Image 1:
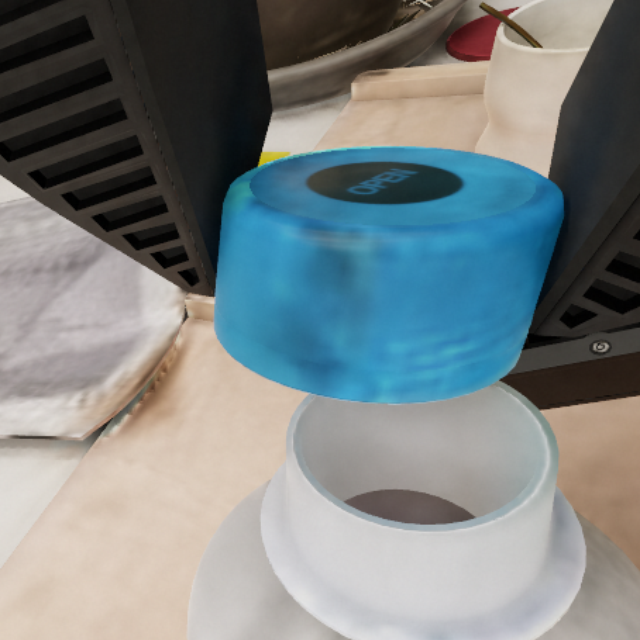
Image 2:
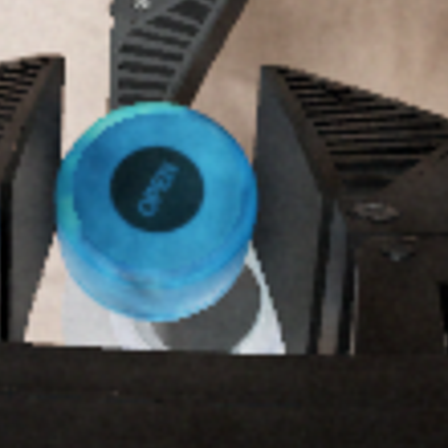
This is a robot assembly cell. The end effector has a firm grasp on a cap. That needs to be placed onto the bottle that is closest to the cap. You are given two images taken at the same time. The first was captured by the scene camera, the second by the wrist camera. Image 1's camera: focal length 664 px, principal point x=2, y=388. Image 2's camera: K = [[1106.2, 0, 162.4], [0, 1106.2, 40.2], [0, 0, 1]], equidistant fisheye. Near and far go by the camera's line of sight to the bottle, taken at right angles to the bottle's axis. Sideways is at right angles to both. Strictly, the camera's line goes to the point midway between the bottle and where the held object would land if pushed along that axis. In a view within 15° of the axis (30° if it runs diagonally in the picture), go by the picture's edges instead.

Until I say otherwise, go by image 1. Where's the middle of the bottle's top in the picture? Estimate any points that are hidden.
x=410, y=440
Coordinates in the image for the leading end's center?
x=353, y=329
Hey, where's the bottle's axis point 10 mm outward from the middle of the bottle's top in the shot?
x=413, y=374
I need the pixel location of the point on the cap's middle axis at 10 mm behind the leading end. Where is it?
x=369, y=247
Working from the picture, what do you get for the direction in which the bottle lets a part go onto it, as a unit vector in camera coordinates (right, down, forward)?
[0.35, 0.70, 0.63]
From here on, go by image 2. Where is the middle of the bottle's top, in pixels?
x=196, y=296
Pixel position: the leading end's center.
x=153, y=230
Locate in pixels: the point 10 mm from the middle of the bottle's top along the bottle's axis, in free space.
x=191, y=291
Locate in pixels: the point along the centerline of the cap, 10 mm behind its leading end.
x=155, y=207
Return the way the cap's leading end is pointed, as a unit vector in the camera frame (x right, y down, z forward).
[-0.04, 0.52, 0.85]
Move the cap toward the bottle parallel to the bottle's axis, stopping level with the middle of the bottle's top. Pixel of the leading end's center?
x=157, y=236
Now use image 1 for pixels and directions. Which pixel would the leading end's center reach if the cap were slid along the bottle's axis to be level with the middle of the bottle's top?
x=355, y=371
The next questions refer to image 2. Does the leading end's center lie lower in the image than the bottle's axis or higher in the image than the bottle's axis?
Higher
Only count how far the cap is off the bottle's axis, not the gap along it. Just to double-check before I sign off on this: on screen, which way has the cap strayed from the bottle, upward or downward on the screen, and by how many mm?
Upward, 10.1 mm
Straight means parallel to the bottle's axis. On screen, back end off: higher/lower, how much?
Higher, 14°
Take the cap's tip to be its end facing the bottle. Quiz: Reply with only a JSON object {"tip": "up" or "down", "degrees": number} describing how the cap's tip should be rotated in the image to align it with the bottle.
{"tip": "up", "degrees": 14}
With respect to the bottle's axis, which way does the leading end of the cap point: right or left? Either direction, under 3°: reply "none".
Left
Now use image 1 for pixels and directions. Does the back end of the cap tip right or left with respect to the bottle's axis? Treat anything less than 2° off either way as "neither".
Right
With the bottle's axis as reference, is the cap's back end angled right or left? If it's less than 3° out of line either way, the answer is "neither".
Right
